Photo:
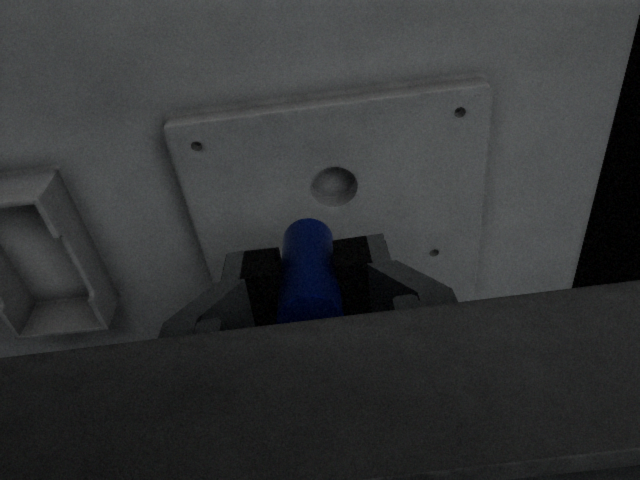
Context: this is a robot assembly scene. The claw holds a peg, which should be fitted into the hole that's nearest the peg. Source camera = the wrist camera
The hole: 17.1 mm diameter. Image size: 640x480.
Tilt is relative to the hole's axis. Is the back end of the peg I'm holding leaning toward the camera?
Yes.
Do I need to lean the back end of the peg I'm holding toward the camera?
No.
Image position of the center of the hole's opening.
[334, 187]
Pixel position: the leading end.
[308, 241]
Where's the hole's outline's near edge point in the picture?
[332, 167]
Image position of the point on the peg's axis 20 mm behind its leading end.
[309, 269]
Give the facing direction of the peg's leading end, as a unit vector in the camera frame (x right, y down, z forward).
[-0.03, -0.40, 0.91]
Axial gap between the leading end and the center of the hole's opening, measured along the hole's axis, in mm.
31 mm
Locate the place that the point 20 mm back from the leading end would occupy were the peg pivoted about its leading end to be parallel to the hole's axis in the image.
[310, 283]
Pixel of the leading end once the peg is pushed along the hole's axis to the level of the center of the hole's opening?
[305, 188]
